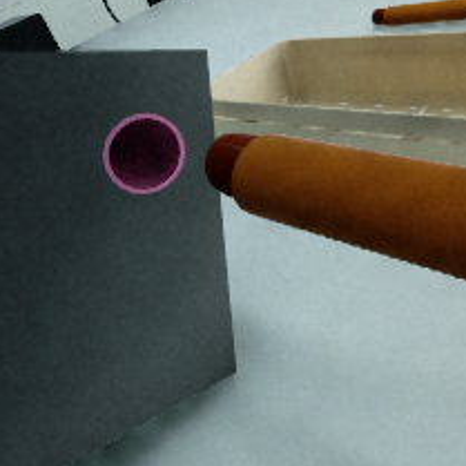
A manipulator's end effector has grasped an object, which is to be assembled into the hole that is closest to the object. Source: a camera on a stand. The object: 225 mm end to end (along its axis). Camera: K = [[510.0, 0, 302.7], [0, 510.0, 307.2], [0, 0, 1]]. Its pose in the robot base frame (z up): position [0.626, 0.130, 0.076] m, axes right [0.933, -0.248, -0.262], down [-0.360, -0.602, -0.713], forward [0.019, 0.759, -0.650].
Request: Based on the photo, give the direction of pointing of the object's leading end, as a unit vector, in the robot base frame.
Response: [-0.57, 0.82, 0.06]
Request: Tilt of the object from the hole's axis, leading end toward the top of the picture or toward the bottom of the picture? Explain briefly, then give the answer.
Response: Leading end at [220, 161]
20 mm back along its center line: [361, 196]
If it were straight, that would be at [358, 186]
The difference has a component of 9.5 px toward the bottom of the picture
At about 11.09 px/mm, that's 9.5 / 11.09 = 0.9 mm
Its back end leans asin(0.9 / 20) = 3° that way, so its leading end points toward the top of the picture
=> up
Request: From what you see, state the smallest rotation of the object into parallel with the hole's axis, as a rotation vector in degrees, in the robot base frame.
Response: [-3, -2, 0]
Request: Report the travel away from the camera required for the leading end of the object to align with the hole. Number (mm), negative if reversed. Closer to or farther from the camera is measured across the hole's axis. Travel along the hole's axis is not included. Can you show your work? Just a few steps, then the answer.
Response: Leading end at [220, 161], hole at [146, 154]
Gap along the axis ≈ 23.4 mm
Pushed straight in, it lands at [117, 143]
Its miss has a component of 29.9 px nearer to the camera
Scale that way ≈ 6.23 px/mm
Offset = 29.9 / 6.23 = 4.8 mm
=> 4.8
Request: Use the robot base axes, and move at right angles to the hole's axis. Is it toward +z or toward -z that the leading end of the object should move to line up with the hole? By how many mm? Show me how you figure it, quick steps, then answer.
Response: Move toward the bottom of the picture ≈ 0.8 mm, along [-0.51, -0.35, -0.79]
Move further from the camera ≈ 4.8 mm, along [0.65, 0.45, -0.61]
z: 0.8 × -0.79 + 4.8 × -0.61 = -3.6 mm
=> -z, 3.6 mm
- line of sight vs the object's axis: 42°
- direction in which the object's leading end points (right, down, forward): [-0.75, -0.33, 0.57]
